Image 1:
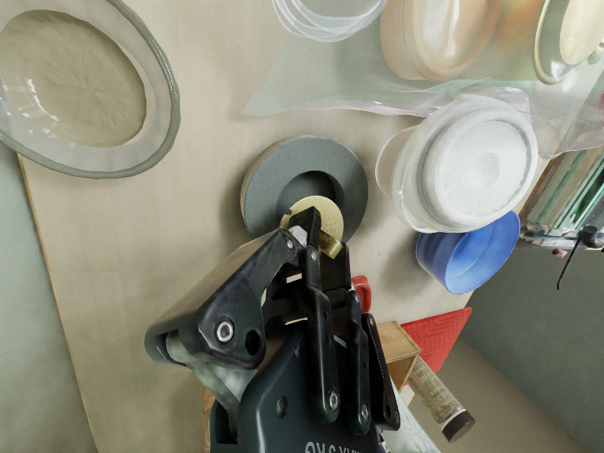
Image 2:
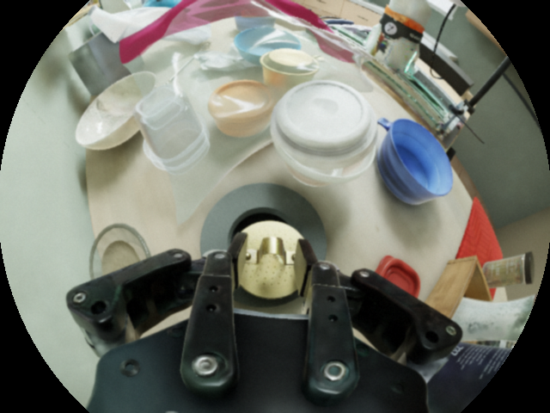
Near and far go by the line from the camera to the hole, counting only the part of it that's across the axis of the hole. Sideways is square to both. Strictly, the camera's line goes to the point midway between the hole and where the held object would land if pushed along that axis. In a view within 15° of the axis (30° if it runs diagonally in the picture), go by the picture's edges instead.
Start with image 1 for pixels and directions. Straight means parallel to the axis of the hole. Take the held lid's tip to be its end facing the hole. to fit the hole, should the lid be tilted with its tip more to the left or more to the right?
right
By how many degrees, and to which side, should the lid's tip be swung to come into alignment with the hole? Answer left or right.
12.6 degrees, right
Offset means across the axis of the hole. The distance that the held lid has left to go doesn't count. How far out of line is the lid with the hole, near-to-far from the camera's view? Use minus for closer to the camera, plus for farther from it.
+5.6 mm
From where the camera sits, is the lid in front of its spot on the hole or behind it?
behind
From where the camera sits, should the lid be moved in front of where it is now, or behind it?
in front
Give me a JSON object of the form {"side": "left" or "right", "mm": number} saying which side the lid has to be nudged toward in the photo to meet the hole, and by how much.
{"side": "right", "mm": 14.4}
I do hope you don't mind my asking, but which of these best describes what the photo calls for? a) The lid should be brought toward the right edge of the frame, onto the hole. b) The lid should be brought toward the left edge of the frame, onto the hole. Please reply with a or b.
a
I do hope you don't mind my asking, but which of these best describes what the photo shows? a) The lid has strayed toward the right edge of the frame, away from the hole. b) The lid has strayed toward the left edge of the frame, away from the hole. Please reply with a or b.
b
